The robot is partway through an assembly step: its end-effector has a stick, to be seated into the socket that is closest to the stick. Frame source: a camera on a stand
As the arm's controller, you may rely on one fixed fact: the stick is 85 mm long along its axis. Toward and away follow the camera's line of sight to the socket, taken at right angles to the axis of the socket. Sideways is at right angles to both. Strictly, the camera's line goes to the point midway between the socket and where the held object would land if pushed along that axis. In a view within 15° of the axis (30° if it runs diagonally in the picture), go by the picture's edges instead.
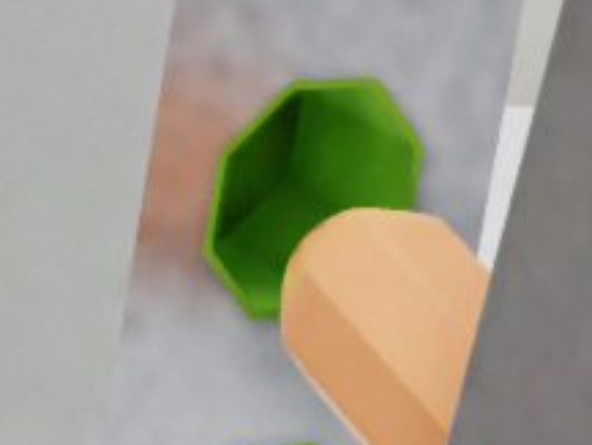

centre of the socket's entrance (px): (314, 198)
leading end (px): (339, 260)
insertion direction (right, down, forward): [-0.58, -0.31, 0.76]
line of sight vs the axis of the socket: 40°
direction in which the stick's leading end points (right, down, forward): [-0.51, -0.54, 0.67]

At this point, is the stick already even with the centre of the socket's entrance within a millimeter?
no
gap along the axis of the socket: 6 mm
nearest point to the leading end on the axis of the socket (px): (354, 222)
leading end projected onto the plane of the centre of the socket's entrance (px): (299, 237)
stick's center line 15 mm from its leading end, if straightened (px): (440, 320)

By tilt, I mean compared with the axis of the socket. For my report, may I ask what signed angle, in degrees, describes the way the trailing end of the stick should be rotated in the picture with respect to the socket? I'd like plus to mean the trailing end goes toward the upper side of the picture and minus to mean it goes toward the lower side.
+13°

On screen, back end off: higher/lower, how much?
Lower, 13°
